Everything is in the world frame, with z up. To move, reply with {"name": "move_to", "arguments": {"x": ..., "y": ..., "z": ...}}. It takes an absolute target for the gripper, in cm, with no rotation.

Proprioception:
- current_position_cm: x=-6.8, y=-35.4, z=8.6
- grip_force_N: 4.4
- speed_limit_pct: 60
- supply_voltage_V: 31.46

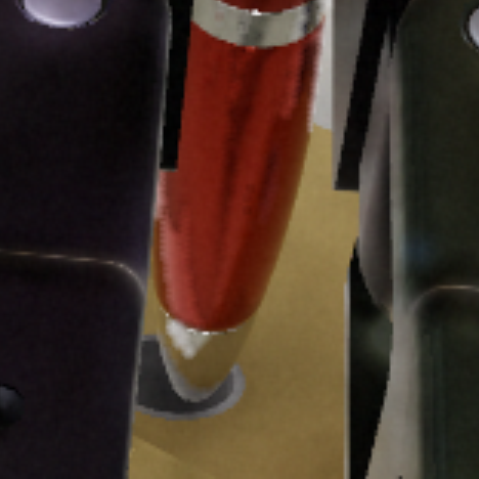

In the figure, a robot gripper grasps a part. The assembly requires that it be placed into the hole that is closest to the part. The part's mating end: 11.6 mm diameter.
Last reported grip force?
4.4 N
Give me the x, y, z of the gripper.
x=-6.8, y=-35.4, z=8.6
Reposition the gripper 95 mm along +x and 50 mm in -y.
{"name": "move_to", "arguments": {"x": 2.7, "y": -40.4, "z": 8.6}}
